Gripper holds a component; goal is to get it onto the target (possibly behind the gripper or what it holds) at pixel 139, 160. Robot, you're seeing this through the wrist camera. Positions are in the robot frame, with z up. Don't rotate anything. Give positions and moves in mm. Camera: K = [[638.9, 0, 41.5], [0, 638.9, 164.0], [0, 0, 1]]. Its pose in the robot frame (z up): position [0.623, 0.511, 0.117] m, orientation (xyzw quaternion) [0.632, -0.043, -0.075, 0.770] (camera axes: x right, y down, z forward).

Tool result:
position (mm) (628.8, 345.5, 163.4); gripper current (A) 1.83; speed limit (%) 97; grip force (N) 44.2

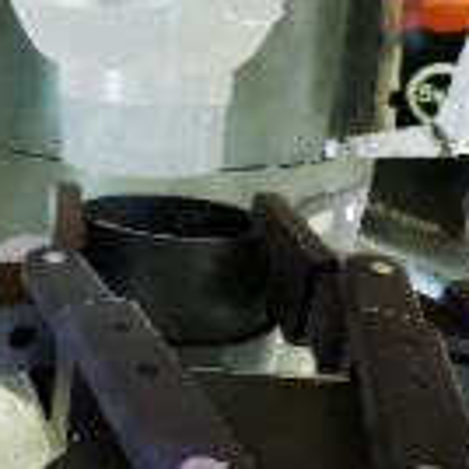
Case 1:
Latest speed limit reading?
97%
